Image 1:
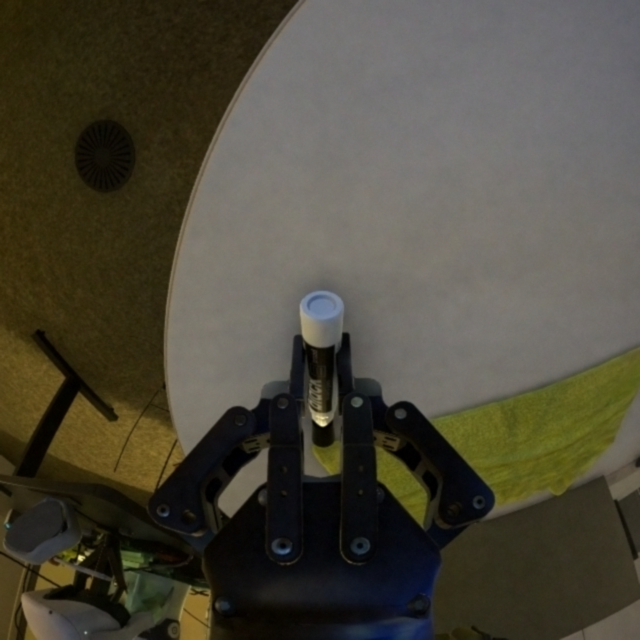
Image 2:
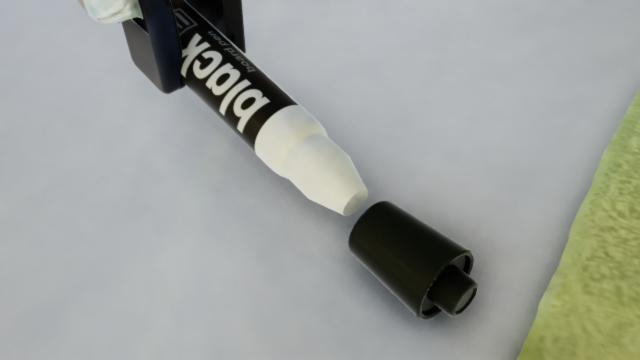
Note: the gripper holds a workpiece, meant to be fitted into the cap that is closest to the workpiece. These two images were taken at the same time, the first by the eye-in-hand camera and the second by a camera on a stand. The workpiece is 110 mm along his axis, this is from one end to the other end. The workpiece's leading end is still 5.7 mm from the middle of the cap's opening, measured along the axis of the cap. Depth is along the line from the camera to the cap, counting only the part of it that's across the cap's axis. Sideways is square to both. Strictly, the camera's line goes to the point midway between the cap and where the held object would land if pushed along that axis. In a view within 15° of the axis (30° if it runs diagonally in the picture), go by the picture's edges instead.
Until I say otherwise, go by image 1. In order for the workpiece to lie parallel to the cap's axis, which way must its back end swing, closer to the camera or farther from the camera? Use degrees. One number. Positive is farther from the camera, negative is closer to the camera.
9
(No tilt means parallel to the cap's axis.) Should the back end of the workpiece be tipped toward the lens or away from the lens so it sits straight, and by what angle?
Away from the lens, 9°
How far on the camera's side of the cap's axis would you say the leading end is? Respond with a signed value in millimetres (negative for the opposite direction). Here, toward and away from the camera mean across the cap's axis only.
4.1
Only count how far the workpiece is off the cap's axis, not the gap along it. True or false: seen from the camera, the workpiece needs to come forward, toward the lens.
False
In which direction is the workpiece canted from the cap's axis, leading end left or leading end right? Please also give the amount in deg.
1° left
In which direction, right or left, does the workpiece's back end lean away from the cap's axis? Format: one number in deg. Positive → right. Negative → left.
1
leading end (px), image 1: (322, 420)
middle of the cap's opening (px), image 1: (322, 420)
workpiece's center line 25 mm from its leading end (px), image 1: (322, 403)
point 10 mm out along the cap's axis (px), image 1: (322, 412)
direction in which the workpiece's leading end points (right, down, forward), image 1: [0.01, 0.69, 0.73]
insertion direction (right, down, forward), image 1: [0.03, 0.79, 0.61]
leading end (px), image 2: (355, 203)
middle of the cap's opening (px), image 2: (371, 228)
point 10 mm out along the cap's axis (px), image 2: (343, 205)
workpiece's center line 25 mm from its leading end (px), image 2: (290, 140)
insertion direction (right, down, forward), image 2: [0.66, 0.50, -0.56]
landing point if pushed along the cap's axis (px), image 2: (372, 215)
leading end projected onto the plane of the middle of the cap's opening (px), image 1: (323, 425)
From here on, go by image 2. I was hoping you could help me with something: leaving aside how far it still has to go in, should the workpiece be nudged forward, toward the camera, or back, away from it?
back
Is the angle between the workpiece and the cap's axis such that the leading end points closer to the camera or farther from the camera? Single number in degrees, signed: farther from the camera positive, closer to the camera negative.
7
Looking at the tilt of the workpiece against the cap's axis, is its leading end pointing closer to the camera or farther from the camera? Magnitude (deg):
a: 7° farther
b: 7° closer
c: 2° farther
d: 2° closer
a
